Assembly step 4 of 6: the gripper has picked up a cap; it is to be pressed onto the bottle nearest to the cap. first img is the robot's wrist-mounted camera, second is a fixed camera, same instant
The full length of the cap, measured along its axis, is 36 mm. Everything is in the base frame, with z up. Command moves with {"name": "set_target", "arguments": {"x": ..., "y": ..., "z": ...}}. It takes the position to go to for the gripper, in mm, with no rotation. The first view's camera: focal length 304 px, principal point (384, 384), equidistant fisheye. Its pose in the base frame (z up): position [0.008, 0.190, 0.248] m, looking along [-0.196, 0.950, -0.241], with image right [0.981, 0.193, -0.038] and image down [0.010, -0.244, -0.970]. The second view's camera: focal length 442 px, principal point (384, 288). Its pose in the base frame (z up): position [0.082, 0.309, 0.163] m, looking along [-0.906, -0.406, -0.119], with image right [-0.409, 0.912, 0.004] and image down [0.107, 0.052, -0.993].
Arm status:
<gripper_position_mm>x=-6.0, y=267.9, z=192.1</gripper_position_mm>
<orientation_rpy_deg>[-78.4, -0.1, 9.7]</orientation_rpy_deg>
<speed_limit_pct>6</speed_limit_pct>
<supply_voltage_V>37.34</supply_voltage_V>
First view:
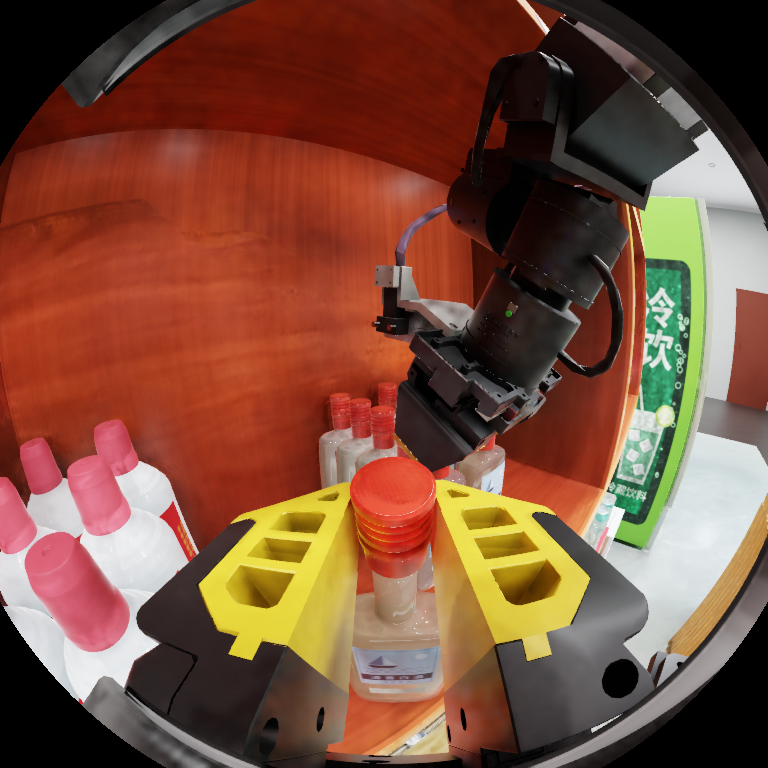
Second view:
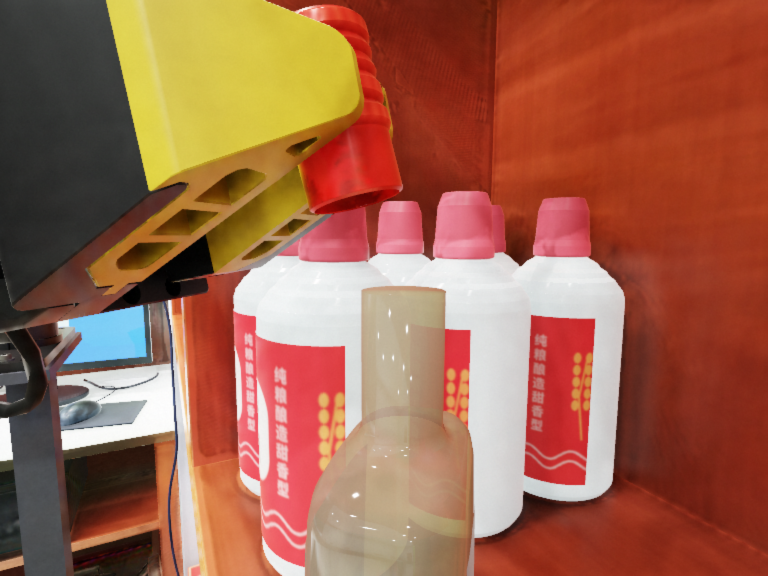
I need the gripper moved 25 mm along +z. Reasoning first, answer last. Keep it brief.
Now at x=-6.0, y=267.9, z=192.1
Move by x=0.0, y=0.0, z=25.0
x: -6.0 + 0.0 = -6.0
y: 267.9 + 0.0 = 267.9
z: 192.1 + 25.0 = 217.1
So: {"name": "set_target", "arguments": {"x": -6.0, "y": 267.9, "z": 217.1}}
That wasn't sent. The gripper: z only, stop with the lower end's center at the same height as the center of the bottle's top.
{"name": "set_target", "arguments": {"x": -6.0, "y": 267.9, "z": 173.1}}
